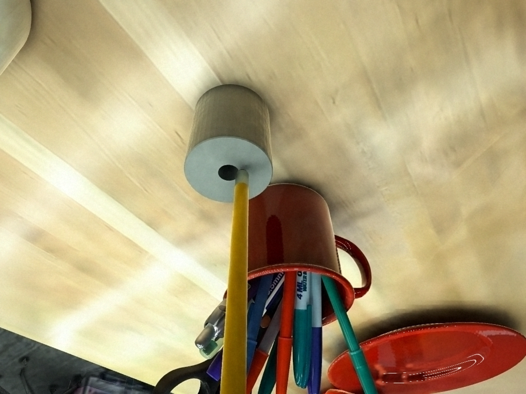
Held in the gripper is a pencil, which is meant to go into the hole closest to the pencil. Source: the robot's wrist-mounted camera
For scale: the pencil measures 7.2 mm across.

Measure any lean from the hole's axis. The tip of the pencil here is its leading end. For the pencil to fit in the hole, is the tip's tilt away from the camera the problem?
Yes
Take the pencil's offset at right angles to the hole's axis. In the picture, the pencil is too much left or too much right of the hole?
Too much right
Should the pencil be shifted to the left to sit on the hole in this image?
Yes
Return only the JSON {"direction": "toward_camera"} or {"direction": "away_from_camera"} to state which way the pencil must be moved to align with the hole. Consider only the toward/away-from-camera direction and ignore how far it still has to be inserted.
{"direction": "away_from_camera"}
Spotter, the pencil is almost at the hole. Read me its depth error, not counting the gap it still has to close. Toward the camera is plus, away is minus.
+2.9 mm
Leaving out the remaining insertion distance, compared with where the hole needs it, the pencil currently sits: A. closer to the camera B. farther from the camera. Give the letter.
A
